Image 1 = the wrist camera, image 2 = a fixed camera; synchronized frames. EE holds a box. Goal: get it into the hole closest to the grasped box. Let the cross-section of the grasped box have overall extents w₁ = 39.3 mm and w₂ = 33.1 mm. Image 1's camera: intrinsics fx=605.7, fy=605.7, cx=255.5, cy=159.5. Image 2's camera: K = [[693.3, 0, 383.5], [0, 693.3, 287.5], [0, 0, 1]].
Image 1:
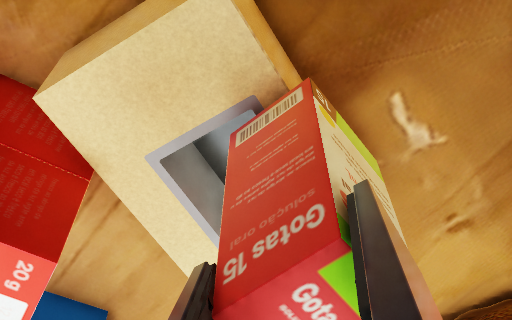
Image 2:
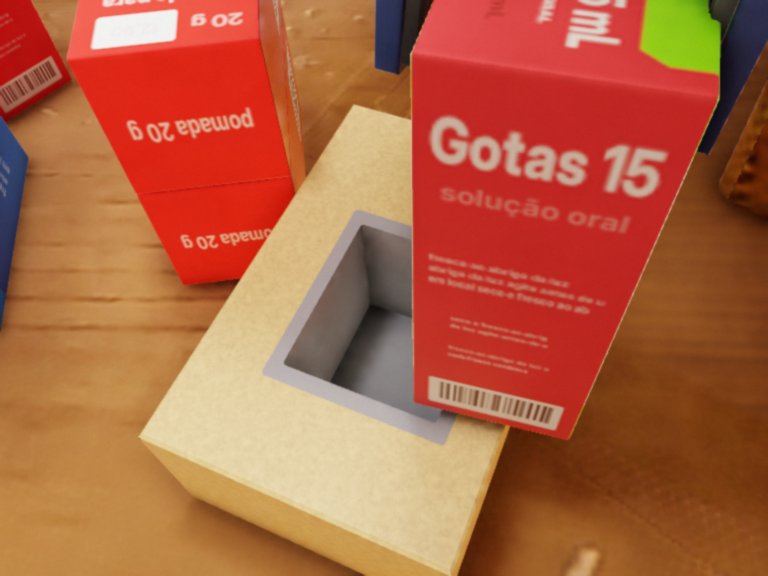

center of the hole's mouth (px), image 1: x=238, y=181
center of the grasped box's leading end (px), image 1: x=304, y=147
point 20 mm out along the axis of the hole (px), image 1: x=238, y=214
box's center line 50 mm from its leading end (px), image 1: x=316, y=233
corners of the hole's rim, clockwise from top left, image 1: x=158, y=160, x=251, y=108, x=314, y=202, x=226, y=246
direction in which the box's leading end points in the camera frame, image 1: [0.01, -0.47, 0.88]
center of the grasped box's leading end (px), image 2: x=506, y=344
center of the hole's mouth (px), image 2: x=395, y=314
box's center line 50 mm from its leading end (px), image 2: x=537, y=189
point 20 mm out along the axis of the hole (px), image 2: x=392, y=266
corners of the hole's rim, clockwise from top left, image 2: x=361, y=223, x=500, y=268, x=435, y=423, x=282, y=364
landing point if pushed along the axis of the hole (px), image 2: x=504, y=349
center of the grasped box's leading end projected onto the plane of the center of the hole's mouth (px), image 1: x=303, y=144
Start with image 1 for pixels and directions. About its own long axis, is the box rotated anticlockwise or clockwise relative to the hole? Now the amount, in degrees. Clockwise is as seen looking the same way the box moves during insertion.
anticlockwise, 7 degrees
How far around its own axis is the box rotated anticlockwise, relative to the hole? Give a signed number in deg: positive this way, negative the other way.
+7
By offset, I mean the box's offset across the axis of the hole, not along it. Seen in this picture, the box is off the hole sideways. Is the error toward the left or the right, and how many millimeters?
Toward the right, 23.7 mm
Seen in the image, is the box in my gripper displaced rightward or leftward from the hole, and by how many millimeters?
Rightward, 23.7 mm
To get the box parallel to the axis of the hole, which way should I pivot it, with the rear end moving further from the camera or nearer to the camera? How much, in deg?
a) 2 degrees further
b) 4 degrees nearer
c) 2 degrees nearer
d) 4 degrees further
a
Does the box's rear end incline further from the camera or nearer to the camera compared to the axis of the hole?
nearer
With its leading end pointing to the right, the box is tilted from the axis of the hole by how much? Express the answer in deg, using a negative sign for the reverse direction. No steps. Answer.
+2
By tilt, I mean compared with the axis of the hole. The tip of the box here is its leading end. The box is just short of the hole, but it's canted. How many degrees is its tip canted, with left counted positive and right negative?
-2°
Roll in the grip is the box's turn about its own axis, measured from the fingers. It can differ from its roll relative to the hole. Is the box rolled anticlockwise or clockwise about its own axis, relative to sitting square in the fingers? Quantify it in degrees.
anticlockwise, 7 degrees
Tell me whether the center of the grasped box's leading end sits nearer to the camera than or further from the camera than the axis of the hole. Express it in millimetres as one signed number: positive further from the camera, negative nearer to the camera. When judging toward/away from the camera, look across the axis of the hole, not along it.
-12.4
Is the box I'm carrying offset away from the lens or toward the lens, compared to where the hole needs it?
It's offset toward the lens.
